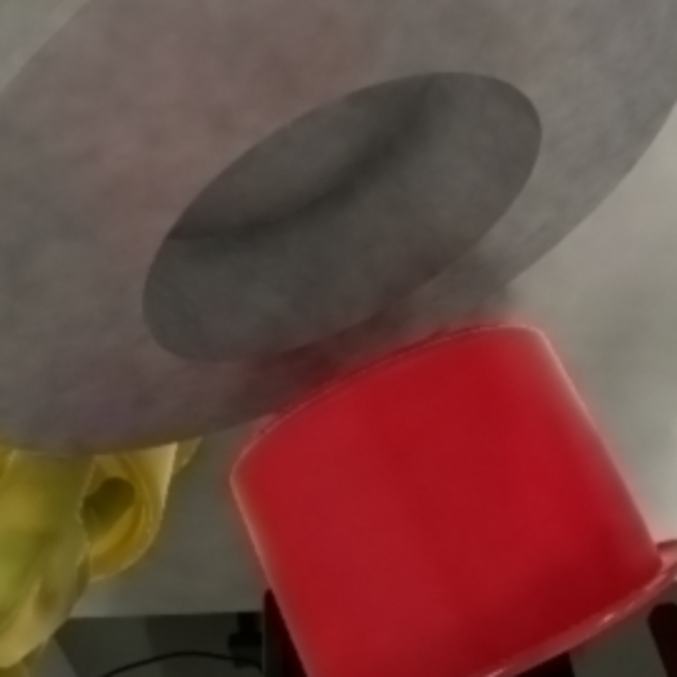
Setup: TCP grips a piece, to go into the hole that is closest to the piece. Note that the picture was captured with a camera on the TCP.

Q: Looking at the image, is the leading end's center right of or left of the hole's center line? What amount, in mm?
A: left, 8.4 mm

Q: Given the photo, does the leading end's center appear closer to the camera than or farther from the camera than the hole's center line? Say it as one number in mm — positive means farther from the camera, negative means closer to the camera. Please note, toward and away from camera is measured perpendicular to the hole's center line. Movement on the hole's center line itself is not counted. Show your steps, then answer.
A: Leading end at [384, 402], hole at [353, 237]
Gap along the axis ≈ 15.5 mm
Pushed straight in, it lands at [341, 326]
Its miss has a component of 69.8 px farther from the camera
Scale that way ≈ 2.59 px/mm
Offset = 69.8 / 2.59 = 26.9 mm
So: 26.9

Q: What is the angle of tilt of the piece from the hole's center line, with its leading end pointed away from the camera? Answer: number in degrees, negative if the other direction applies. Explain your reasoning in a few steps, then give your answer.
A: If it were straight, the piece would be seen about 76° from end-on
It's seen about 77° from end-on
Its back end leans 77 - 76 = 1° farther from the camera, so its leading end points closer to the camera
So: -1

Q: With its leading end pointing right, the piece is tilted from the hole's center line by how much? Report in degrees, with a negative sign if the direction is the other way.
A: 4

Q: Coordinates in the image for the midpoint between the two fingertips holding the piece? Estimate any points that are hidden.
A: [339, 583]

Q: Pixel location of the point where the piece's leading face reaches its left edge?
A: [241, 473]

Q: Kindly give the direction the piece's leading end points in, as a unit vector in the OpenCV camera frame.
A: [-0.41, -0.90, 0.11]

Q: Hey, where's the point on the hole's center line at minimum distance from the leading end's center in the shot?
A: [409, 329]
